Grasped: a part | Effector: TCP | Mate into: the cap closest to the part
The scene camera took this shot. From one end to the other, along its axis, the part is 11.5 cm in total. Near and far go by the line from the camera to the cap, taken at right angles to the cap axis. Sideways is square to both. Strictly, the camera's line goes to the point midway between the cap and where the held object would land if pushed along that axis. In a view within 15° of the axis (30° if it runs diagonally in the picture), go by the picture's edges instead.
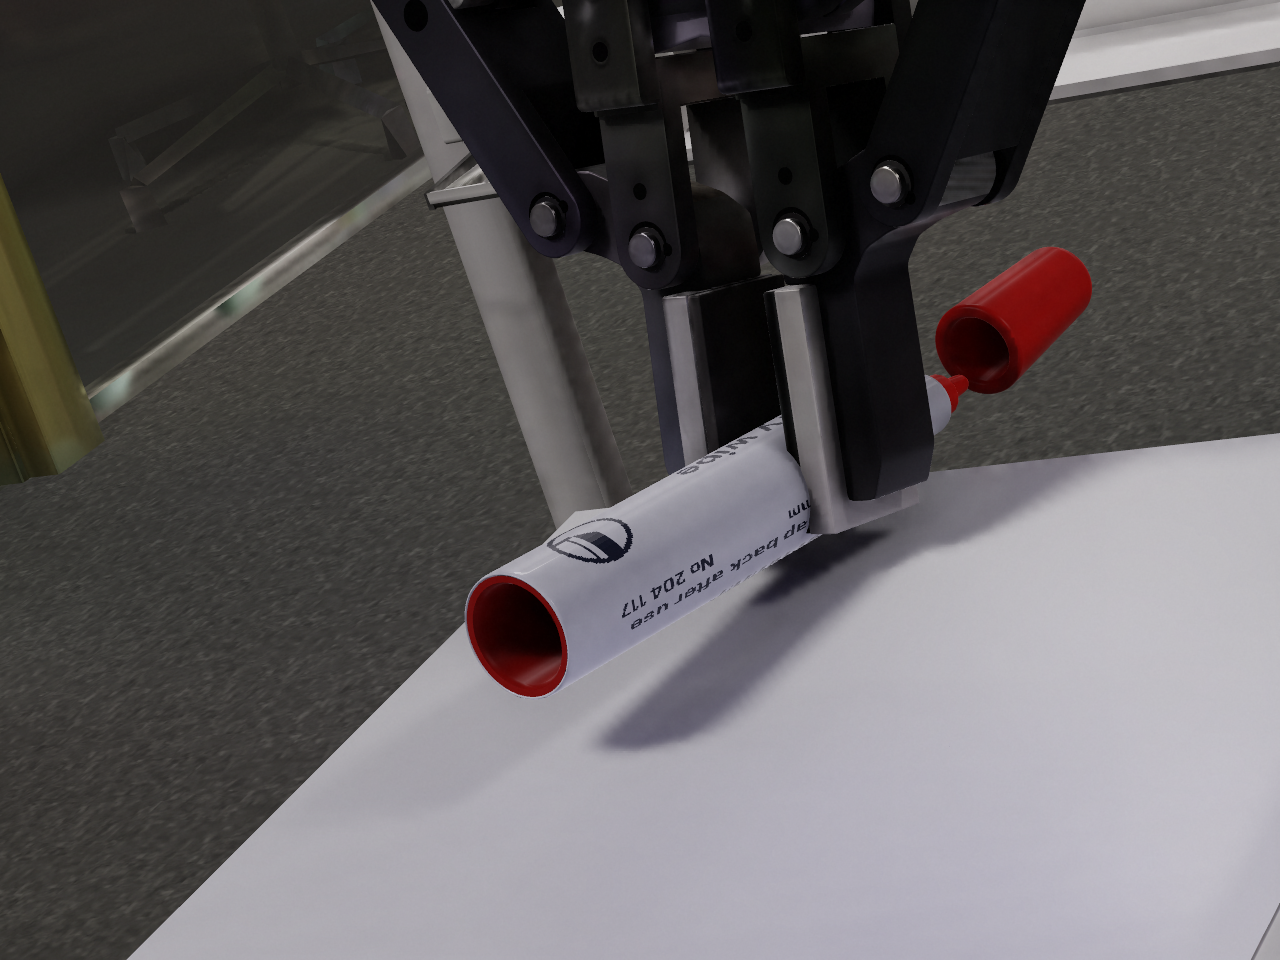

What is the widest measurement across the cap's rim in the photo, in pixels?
71
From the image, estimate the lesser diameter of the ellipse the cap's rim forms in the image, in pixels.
55
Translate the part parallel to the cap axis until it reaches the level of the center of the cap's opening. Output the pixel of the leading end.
(983, 365)
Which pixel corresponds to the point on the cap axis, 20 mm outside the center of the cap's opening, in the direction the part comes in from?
(914, 404)
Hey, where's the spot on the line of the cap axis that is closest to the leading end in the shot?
(960, 364)
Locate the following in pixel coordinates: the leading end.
(967, 379)
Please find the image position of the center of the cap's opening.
(976, 351)
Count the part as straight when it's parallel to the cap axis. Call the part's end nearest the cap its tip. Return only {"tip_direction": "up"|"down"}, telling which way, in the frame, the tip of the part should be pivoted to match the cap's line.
{"tip_direction": "up"}
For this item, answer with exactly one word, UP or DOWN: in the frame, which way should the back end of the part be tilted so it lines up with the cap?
DOWN
